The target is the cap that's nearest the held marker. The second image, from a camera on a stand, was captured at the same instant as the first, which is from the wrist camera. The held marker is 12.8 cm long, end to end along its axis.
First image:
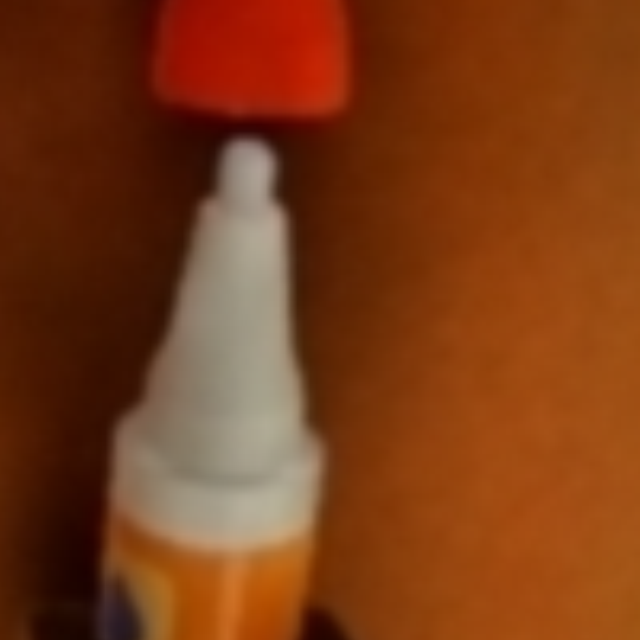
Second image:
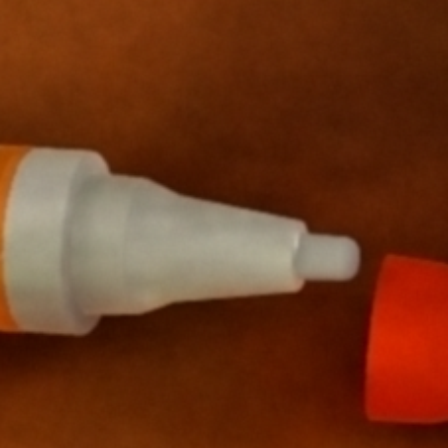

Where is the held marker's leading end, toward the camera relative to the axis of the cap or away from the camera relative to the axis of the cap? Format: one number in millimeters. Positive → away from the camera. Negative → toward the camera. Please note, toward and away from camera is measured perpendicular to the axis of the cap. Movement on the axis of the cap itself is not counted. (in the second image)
-7
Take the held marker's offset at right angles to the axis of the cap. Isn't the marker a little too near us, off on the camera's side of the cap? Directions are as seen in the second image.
Yes
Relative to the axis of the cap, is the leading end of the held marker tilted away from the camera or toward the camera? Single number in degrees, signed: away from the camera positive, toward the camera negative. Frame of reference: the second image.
-5
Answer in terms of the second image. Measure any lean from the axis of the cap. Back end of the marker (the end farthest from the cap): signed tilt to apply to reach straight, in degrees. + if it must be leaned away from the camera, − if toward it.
-5°
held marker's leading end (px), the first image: [248, 144]
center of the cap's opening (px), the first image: [249, 94]
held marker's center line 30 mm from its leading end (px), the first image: [212, 508]
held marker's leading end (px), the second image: [357, 259]
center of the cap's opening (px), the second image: [378, 337]
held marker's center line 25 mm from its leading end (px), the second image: [77, 242]
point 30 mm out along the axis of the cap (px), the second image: [46, 301]
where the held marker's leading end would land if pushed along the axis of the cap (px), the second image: [377, 261]
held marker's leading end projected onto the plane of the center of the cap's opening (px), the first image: [250, 120]
